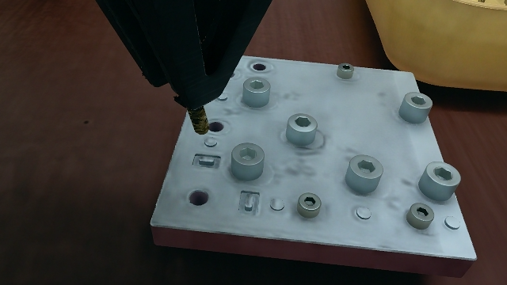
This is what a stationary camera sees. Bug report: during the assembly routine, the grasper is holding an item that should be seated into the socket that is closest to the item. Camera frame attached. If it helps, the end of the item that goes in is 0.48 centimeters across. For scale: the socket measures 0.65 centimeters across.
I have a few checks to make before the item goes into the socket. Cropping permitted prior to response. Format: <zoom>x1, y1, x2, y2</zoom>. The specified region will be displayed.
<zoom>140, 80, 280, 220</zoom>
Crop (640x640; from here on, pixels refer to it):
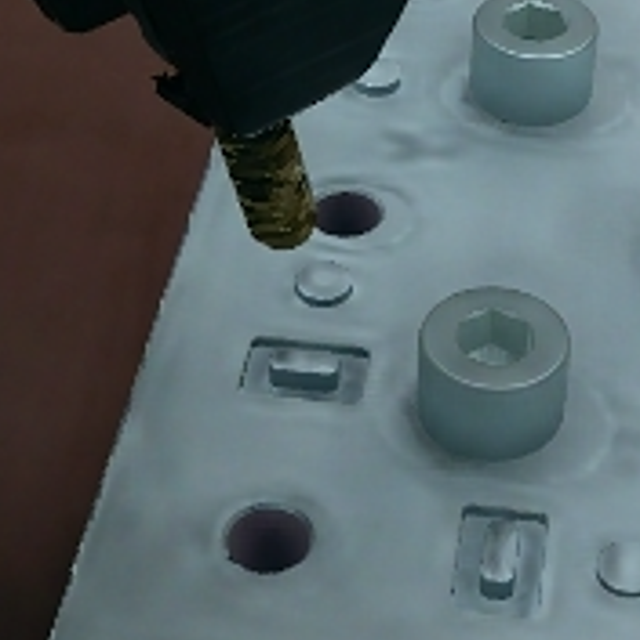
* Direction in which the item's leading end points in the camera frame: [0.10, 0.59, 0.80]
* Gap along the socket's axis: 29.9 mm

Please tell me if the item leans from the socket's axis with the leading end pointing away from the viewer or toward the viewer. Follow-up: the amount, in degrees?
10 degrees away

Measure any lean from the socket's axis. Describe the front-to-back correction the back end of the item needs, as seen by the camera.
Leaning away from the camera
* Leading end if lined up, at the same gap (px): (254, 256)
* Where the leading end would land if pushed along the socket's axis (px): (295, 512)
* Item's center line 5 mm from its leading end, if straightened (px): (284, 175)
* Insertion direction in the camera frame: [-0.06, 0.73, 0.68]
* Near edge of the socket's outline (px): (269, 571)
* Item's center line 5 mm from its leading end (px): (271, 185)
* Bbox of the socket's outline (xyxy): [225, 505, 310, 570]

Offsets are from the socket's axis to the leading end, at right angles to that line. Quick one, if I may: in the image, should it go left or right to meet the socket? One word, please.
left

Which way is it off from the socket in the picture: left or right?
Right
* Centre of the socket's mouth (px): (268, 537)
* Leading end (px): (286, 231)

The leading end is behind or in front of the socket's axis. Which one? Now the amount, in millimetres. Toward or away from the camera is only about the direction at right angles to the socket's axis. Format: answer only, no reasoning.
2.5 mm behind

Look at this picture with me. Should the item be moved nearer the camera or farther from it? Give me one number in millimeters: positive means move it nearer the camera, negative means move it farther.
+2.5 mm

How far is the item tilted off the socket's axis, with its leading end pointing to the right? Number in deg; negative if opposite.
10

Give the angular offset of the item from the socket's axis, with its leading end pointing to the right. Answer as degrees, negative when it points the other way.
10
